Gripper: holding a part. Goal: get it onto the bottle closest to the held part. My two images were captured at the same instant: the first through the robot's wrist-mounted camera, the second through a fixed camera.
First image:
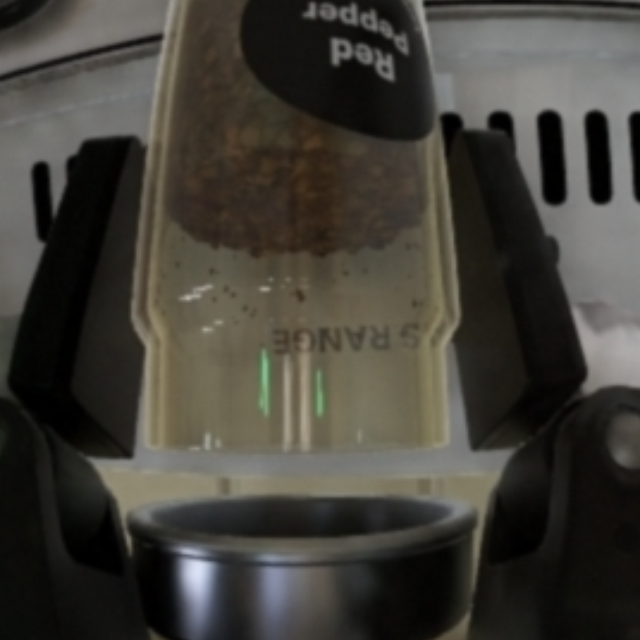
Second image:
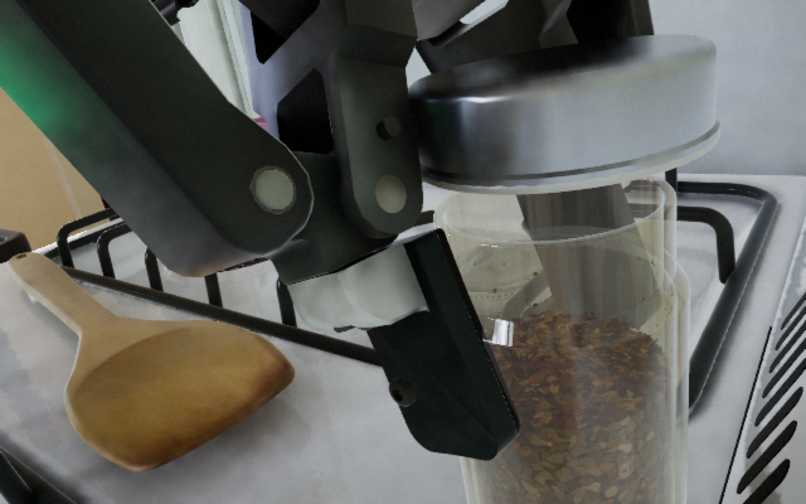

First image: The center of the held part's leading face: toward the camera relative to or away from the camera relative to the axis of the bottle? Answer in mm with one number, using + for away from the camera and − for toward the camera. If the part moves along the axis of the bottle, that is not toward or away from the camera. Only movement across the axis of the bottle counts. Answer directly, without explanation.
2.0
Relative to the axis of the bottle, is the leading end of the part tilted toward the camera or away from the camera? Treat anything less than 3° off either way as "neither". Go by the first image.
neither
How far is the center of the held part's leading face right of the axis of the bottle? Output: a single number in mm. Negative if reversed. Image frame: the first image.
0.5
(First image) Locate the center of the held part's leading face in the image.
(301, 510)
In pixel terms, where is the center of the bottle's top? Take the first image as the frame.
(296, 448)
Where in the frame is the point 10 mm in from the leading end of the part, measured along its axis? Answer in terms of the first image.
(303, 581)
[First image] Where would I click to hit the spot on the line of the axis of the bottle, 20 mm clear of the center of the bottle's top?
(299, 595)
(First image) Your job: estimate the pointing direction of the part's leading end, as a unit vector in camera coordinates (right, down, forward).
[-0.02, -0.96, 0.27]
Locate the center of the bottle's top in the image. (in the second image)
(548, 199)
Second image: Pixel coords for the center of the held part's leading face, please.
(556, 149)
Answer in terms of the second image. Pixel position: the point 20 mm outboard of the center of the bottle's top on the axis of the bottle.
(538, 76)
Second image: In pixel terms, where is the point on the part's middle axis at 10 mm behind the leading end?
(551, 85)
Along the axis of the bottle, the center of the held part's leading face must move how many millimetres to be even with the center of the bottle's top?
8.4 mm
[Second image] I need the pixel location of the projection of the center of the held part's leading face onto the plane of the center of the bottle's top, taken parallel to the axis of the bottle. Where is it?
(560, 199)
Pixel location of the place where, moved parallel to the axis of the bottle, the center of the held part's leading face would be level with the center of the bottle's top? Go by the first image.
(300, 448)
